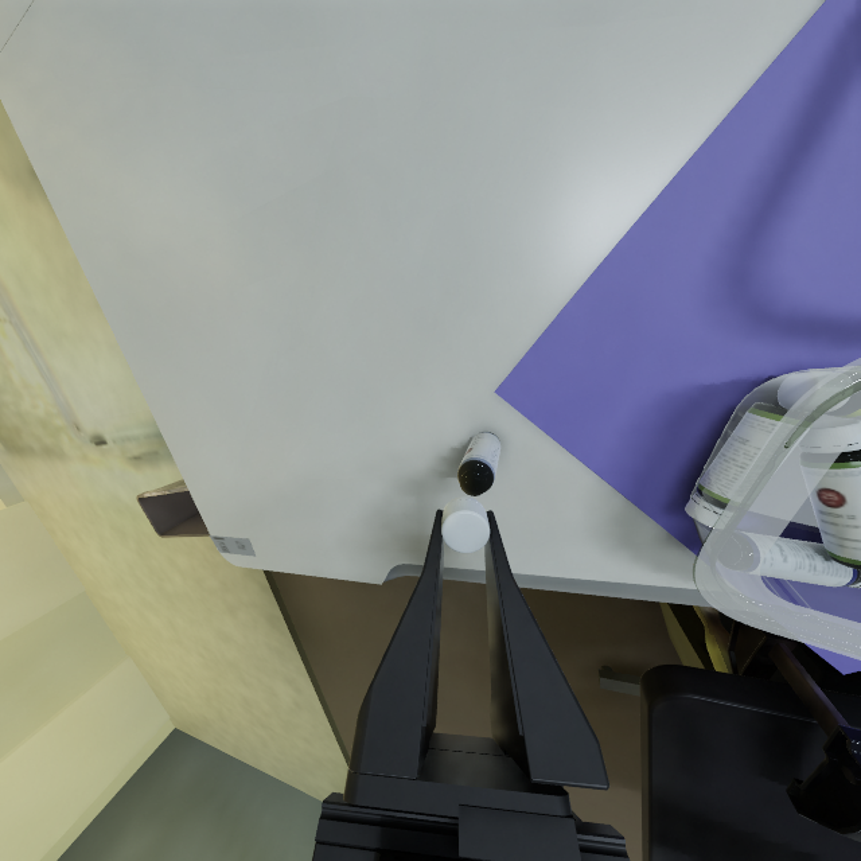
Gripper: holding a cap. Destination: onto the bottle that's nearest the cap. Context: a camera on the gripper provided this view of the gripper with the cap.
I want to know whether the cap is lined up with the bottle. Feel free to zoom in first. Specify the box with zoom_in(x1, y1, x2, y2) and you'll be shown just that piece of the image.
zoom_in(410, 440, 550, 580)
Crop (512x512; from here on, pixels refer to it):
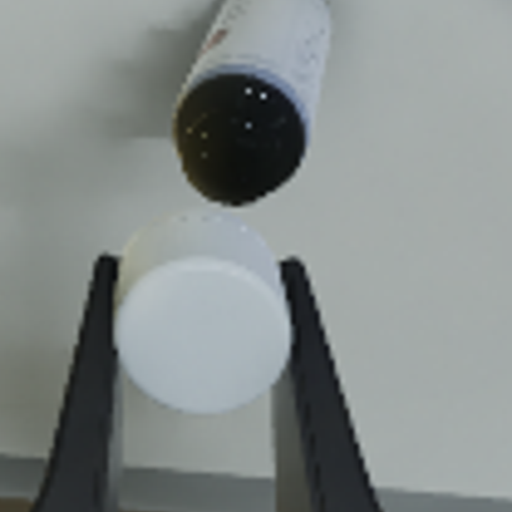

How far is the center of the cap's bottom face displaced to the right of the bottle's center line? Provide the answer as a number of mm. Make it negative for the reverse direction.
0.9

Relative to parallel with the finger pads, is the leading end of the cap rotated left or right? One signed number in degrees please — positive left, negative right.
0

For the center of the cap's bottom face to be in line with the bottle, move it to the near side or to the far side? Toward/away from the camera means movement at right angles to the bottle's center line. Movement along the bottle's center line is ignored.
Far side

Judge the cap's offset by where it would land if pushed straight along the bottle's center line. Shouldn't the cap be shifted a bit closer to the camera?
No
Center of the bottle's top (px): (228, 163)
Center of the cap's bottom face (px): (197, 279)
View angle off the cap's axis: 31°
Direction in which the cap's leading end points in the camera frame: [0.08, -0.23, 0.97]
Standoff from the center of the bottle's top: 35.1 mm
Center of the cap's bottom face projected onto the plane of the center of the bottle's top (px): (238, 151)
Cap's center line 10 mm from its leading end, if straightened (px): (181, 328)
